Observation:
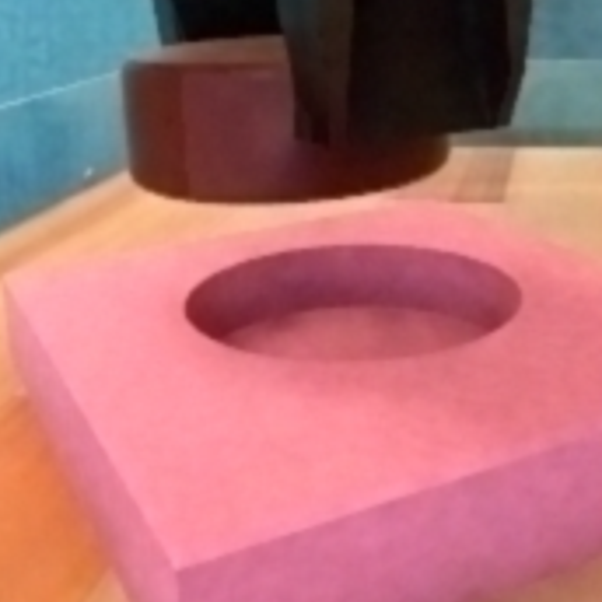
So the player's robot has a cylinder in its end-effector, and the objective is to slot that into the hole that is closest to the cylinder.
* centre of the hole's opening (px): x=351, y=293
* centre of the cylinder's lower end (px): x=290, y=169
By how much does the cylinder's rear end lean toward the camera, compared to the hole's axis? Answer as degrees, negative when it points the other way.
-1
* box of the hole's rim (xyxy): [184, 244, 522, 362]
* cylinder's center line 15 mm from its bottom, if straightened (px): x=284, y=57
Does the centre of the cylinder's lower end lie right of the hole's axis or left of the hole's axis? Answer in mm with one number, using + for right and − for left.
-7.4
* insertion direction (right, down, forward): [0.05, 0.99, 0.15]
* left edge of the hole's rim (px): x=185, y=300
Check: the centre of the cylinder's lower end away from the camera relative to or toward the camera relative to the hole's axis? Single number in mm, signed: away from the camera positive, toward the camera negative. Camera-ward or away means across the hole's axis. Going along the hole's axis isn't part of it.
3.1
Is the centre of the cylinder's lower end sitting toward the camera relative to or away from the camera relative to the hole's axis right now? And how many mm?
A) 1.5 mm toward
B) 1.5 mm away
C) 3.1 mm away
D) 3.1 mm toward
C
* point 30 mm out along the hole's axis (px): x=342, y=67
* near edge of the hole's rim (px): x=360, y=361
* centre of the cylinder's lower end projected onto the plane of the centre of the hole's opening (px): x=296, y=287
